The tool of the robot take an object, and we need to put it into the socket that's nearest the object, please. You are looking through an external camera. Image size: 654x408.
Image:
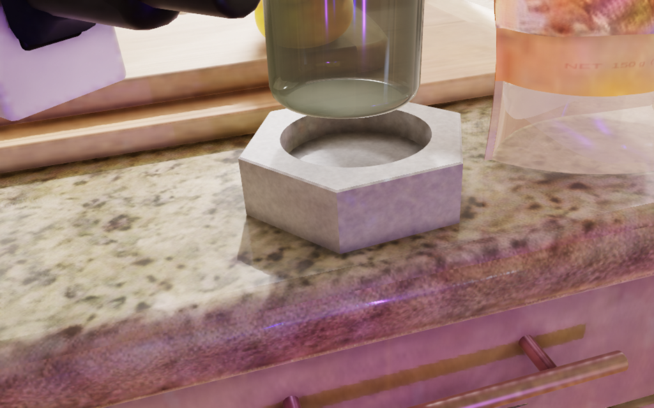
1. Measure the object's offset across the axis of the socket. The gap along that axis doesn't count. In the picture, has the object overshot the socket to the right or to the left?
It has overshot to the left.

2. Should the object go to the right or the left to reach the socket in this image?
The right

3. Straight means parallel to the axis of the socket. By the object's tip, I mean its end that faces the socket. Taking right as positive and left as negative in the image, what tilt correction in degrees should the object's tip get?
2°

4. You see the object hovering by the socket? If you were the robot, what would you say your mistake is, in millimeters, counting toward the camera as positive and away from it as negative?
-3.5 mm

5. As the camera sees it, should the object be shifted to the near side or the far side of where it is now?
the near side

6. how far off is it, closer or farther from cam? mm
farther, 3.5 mm
